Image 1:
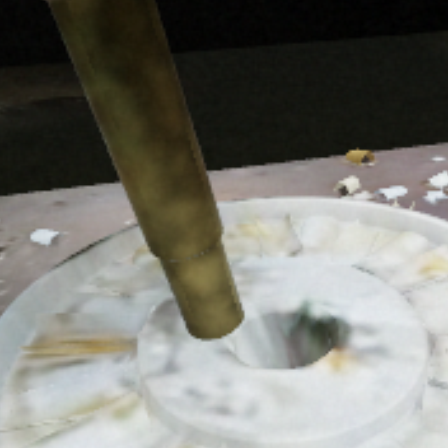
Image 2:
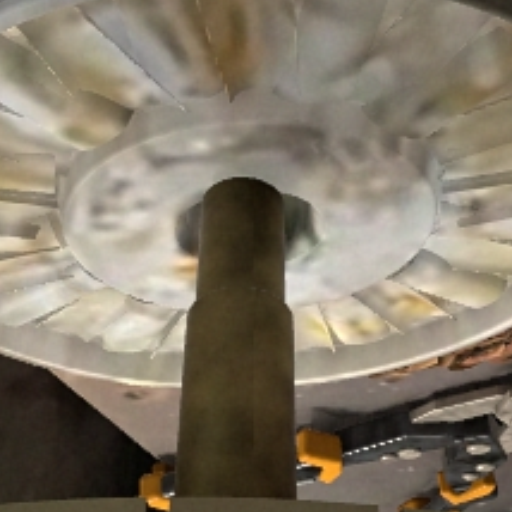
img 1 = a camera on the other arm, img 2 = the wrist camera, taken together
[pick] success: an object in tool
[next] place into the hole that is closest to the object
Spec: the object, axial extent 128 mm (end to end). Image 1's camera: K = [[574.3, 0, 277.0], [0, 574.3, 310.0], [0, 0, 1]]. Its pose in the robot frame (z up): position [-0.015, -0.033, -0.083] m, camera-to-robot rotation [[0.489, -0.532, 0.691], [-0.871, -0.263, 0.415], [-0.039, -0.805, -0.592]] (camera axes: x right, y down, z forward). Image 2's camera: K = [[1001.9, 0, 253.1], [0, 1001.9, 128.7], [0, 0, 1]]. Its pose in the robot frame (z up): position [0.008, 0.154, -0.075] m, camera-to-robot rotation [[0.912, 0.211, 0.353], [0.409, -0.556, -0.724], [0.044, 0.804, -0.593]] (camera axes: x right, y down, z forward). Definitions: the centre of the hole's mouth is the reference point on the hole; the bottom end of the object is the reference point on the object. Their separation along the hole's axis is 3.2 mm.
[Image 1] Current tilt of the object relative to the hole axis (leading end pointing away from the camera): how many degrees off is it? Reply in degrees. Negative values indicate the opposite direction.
1

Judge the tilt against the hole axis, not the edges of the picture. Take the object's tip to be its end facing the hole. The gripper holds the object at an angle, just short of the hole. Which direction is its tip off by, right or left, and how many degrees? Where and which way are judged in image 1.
Right, 10 degrees

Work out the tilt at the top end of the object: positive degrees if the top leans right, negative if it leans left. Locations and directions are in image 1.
-10°

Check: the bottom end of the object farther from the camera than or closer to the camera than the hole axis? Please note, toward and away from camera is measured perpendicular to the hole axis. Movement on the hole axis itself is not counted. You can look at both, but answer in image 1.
farther

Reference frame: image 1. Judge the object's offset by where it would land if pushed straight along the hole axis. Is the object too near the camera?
No

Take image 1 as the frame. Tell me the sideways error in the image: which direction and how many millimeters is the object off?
Left, 14 mm
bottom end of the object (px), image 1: [216, 321]
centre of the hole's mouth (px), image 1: [280, 330]
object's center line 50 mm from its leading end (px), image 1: [136, 97]
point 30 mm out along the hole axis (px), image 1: [275, 209]
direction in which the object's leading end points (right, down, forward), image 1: [0.20, 0.76, 0.61]
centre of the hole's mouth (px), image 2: [250, 231]
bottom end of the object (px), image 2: [243, 203]
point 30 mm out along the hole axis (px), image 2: [258, 399]
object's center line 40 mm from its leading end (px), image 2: [237, 435]
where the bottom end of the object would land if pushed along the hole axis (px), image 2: [242, 186]
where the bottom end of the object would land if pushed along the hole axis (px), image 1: [217, 332]

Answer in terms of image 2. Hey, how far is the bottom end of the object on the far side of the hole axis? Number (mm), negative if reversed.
-14
